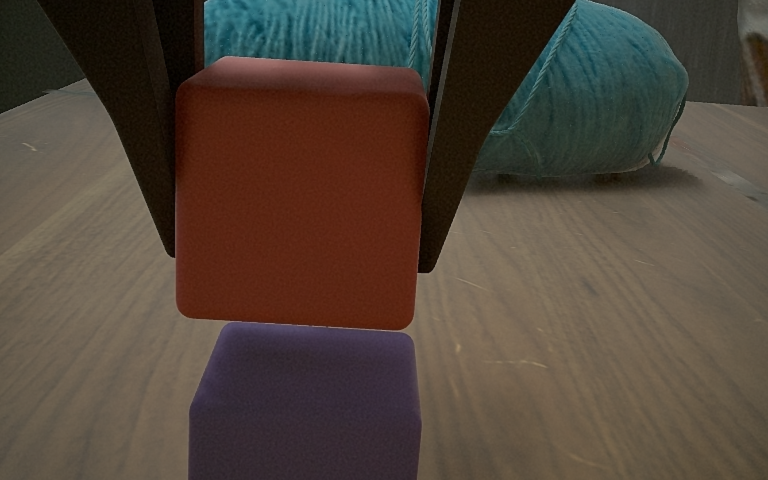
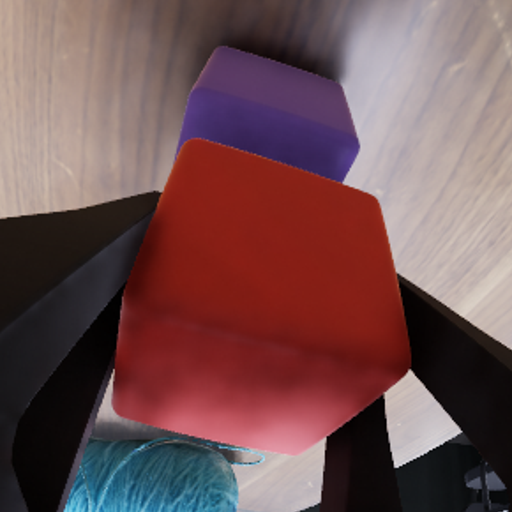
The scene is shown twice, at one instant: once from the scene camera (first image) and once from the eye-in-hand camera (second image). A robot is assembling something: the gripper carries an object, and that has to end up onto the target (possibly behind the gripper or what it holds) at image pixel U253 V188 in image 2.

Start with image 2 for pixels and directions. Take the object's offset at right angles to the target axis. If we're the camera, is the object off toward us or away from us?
away from us

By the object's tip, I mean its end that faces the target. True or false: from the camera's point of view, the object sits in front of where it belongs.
False

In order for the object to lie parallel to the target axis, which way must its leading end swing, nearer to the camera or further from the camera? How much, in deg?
0.4° further

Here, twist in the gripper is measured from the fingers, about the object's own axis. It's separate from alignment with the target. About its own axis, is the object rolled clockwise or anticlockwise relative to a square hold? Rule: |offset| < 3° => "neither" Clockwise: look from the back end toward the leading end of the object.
neither

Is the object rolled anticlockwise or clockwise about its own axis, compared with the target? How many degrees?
0.6° clockwise
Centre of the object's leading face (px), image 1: (302, 289)
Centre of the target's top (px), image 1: (313, 361)
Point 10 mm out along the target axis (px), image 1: (315, 314)
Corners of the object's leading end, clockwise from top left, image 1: (215, 252), (405, 263), (410, 336), (175, 322)
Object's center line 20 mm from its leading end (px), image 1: (307, 189)
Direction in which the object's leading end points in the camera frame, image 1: [-0.06, 0.96, 0.29]
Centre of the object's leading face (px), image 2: (257, 234)
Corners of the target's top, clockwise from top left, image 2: (190, 92), (362, 147), (299, 264), (161, 224)
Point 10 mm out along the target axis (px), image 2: (249, 212)
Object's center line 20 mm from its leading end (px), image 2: (249, 303)
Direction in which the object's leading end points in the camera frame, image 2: [0.15, -0.71, 0.69]
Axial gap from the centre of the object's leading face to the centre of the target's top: 14 mm
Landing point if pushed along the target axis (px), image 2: (261, 197)
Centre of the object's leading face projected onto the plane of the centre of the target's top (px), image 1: (299, 356)

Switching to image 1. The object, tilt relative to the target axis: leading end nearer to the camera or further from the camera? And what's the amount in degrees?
0.3° nearer
